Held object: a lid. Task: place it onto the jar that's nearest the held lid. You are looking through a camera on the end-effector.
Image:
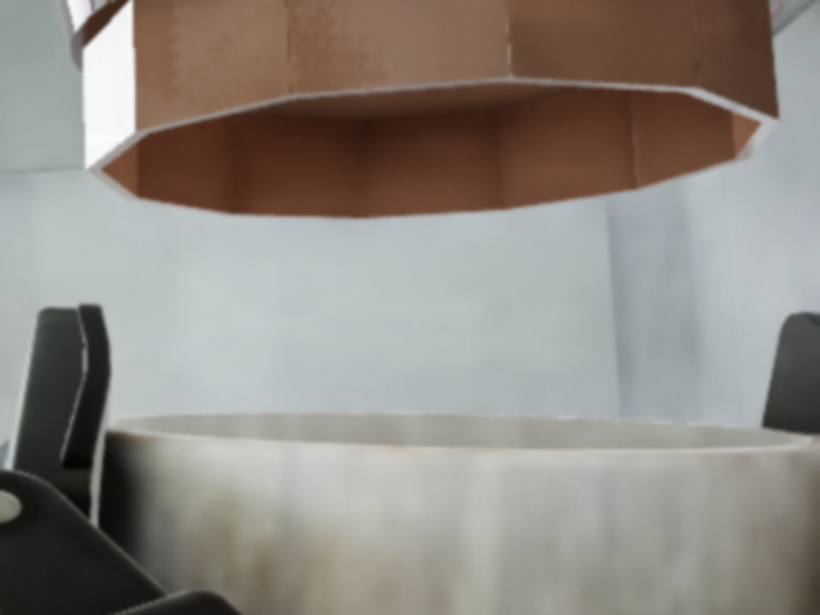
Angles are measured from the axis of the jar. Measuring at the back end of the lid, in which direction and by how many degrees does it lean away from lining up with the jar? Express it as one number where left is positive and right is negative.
+3°
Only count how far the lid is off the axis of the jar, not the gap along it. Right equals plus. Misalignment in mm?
1 mm
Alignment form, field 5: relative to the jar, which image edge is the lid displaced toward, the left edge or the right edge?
Right edge
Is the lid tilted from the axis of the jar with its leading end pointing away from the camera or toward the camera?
Toward
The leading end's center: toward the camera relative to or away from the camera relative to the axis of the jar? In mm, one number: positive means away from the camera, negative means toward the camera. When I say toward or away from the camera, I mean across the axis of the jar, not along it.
5
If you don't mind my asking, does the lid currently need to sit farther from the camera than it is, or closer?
closer
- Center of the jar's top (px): [418, 164]
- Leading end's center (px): [443, 427]
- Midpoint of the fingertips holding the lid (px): [421, 364]
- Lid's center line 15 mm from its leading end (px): [443, 576]
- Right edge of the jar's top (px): [769, 142]
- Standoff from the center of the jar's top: 26 mm
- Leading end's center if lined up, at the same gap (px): [432, 426]
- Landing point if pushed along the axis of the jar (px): [430, 172]
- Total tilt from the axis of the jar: 5°
